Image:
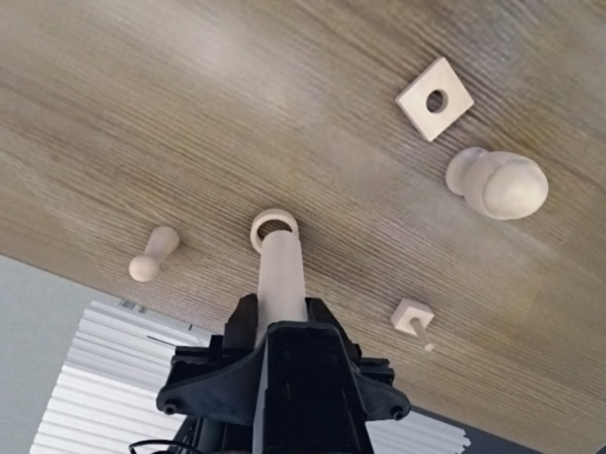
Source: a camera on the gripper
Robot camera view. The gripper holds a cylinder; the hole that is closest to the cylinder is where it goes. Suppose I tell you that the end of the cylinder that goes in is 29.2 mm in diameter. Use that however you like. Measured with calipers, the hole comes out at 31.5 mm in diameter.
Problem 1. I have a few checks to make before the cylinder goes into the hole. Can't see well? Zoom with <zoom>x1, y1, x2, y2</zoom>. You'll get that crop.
<zoom>200, 210, 350, 360</zoom>
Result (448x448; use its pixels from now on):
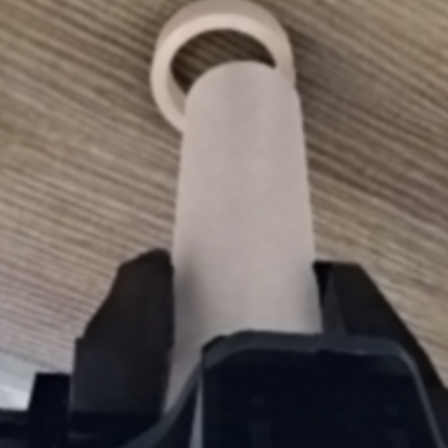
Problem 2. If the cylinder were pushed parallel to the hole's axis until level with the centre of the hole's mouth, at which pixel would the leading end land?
(241, 62)
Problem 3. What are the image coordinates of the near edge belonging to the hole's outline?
(222, 28)
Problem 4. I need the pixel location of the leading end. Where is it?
(243, 109)
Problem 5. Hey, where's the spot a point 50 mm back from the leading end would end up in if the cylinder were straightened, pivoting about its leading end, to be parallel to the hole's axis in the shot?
(247, 216)
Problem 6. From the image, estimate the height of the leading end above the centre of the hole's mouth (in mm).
30.1 mm
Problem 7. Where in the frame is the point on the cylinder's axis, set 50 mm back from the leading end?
(243, 242)
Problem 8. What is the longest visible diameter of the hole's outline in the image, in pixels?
112 px
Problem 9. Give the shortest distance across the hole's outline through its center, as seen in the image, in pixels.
101 px
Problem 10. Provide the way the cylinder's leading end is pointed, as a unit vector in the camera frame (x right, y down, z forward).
[-0.06, -0.51, 0.86]
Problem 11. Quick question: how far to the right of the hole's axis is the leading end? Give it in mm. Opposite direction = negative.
+5.1
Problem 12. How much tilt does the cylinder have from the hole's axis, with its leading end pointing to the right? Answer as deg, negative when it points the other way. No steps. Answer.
+1
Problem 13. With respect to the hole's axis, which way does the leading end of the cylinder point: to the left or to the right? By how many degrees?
Right, 1°
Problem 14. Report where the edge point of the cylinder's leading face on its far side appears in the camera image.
(243, 156)
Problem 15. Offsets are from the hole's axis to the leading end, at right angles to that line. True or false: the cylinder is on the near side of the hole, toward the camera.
True
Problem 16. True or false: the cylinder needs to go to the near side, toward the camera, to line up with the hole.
False
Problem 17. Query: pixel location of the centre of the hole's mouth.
(223, 81)
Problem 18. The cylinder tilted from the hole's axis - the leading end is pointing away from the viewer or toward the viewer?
Toward
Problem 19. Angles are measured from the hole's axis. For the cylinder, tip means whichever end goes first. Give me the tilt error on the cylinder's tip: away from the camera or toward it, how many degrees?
Toward the camera, 8°
